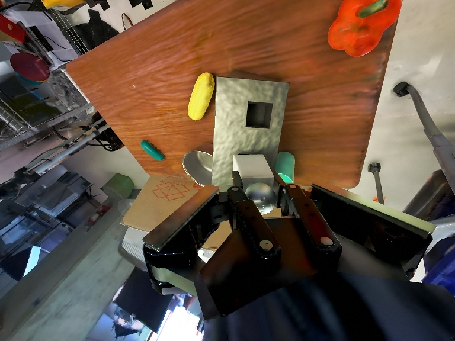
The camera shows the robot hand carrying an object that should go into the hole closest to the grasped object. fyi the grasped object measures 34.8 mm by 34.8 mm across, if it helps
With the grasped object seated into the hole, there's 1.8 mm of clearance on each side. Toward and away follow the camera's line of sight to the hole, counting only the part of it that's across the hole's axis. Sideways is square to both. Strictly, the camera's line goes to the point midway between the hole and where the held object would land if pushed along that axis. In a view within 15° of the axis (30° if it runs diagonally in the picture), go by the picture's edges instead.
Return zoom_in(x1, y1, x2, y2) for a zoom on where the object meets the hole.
zoom_in(190, 140, 290, 240)
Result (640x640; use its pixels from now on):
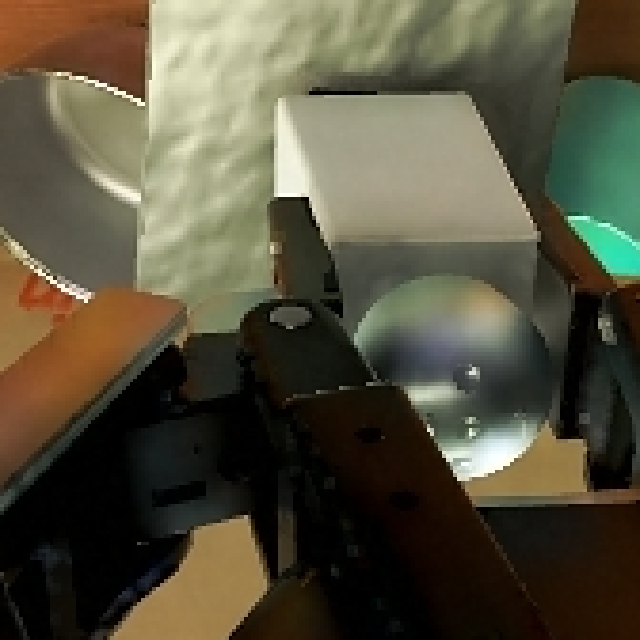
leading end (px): (370, 183)
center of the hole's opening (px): (398, 193)
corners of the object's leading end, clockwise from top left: (276, 94), (471, 91), (457, 265), (274, 269)
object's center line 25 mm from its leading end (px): (392, 239)
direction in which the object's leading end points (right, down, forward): [-0.04, -0.38, 0.92]
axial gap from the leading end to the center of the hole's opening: 5.7 mm
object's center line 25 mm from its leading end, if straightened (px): (389, 229)
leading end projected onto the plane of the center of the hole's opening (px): (366, 174)
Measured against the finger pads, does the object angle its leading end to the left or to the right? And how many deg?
0.2° left
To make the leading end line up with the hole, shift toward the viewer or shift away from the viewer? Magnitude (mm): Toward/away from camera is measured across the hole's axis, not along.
6.2 mm away
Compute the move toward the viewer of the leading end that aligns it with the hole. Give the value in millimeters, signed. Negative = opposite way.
-6.2
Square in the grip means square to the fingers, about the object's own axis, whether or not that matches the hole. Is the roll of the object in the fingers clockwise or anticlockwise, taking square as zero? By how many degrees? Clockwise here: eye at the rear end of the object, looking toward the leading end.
1.2° clockwise
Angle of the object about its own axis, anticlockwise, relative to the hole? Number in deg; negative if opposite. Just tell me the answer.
4.7
